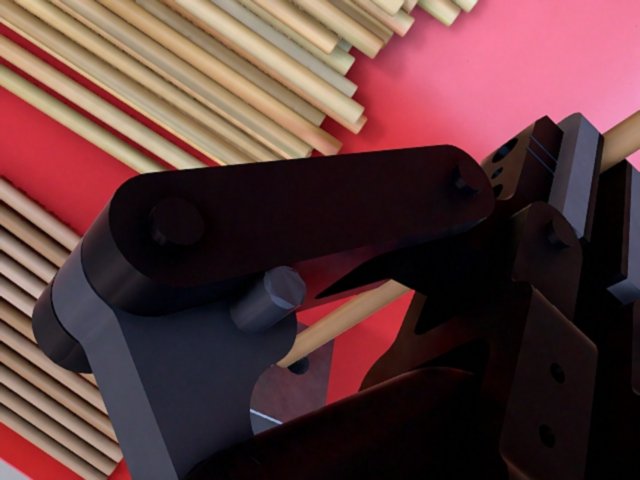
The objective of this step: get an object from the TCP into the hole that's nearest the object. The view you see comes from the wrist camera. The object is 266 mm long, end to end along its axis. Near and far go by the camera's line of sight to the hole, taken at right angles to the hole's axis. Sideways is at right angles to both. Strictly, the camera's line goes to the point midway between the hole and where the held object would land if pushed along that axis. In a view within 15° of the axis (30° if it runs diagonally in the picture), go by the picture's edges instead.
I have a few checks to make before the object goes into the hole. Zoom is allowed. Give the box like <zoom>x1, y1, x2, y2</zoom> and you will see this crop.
<zoom>210, 260, 350, 400</zoom>
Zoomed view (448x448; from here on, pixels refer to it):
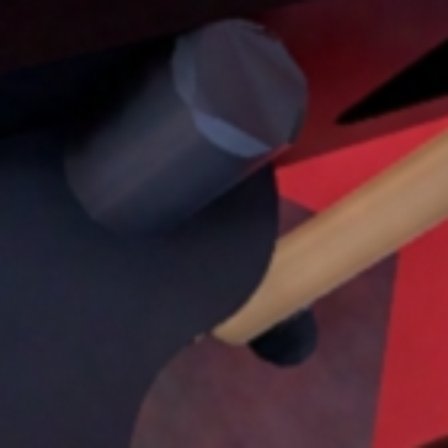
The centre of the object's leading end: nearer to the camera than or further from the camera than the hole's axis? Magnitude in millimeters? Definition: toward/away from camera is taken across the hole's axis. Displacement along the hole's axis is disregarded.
7 mm nearer
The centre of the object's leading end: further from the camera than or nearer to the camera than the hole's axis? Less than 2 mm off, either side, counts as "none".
Nearer
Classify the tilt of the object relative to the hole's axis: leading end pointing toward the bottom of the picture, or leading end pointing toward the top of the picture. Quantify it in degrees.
4° up
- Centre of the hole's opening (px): (276, 322)
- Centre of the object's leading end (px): (227, 314)
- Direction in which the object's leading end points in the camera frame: [-0.57, 0.46, 0.68]
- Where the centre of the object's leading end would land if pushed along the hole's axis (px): (215, 324)
